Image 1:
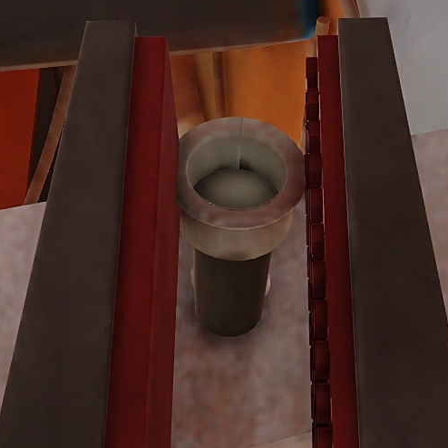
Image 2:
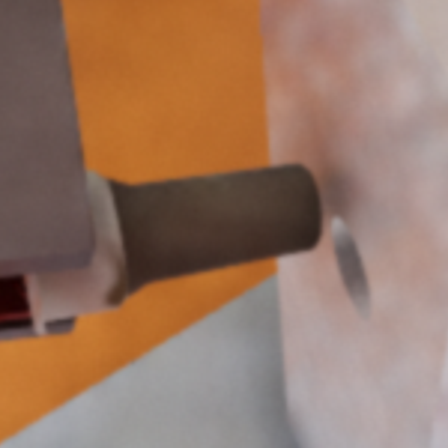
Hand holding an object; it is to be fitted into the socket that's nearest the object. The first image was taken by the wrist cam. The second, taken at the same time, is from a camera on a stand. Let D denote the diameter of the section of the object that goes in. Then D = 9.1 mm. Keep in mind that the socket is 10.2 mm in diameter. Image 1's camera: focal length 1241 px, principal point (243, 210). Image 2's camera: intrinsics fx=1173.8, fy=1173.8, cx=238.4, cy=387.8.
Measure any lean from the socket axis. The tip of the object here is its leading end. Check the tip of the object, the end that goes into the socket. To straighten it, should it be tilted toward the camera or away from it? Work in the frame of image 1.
Toward the camera
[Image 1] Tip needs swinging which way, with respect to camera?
Toward the camera.
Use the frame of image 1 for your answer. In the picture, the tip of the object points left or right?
right
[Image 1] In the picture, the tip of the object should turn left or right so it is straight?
left
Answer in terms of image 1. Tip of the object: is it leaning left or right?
Right.
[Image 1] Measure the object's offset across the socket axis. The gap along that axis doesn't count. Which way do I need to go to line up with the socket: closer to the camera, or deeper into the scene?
Deeper into the scene.
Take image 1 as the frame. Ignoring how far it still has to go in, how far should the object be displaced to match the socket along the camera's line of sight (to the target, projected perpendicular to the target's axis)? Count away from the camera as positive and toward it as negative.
+6.8 mm
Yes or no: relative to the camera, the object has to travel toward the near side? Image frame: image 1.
No
